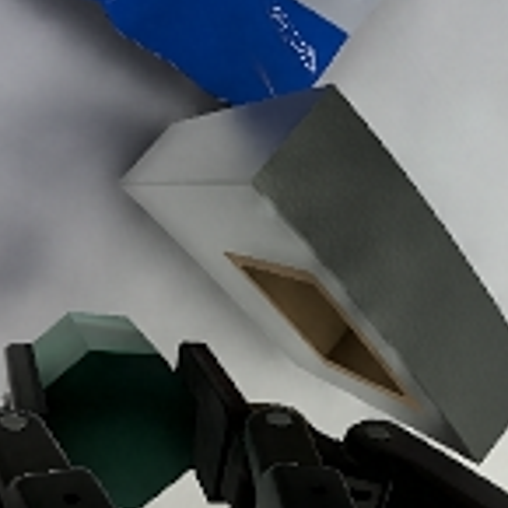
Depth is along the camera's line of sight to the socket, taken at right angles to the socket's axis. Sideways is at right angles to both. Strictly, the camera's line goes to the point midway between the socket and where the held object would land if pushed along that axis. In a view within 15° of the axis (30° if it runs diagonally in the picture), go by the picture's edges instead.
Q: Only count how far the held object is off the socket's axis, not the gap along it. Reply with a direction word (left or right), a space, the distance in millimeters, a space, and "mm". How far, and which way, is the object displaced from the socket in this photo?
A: left 25 mm
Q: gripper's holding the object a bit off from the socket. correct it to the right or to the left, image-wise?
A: to the right
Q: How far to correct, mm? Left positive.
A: -25 mm
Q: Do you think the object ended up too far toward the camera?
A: Yes
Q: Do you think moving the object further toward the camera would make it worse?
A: Yes
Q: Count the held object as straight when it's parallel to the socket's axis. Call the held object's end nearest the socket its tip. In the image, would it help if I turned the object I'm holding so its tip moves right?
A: No
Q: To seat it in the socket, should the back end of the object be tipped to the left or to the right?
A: right
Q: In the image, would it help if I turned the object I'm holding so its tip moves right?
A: No
